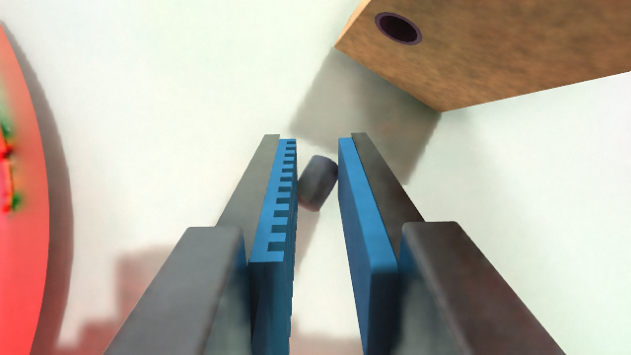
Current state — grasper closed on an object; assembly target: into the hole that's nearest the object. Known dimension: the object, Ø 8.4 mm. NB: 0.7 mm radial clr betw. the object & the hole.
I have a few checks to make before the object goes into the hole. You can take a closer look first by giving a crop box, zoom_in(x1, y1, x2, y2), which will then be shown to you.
zoom_in(250, 0, 510, 260)
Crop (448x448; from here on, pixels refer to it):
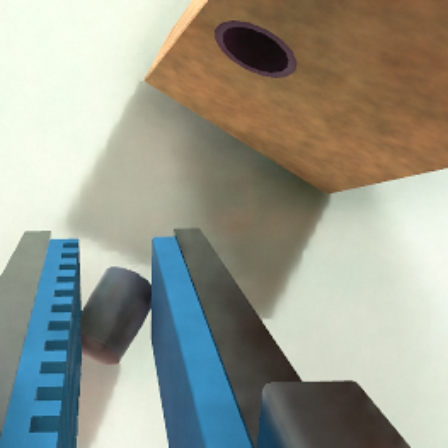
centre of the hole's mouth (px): (255, 50)

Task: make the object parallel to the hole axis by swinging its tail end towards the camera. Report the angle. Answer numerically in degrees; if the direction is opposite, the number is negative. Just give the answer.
-21

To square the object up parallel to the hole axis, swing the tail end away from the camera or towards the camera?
away
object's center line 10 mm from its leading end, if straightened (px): (100, 342)
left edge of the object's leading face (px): (106, 267)
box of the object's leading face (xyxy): [106, 263, 159, 299]
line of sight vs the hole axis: 63°
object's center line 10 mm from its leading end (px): (100, 338)
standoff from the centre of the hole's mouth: 35.4 mm
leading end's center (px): (132, 282)

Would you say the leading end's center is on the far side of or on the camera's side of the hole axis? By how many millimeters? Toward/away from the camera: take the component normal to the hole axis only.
far side, 6.2 mm

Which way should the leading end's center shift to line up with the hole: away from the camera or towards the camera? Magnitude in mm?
towards, 6.2 mm
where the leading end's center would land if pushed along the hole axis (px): (245, 69)
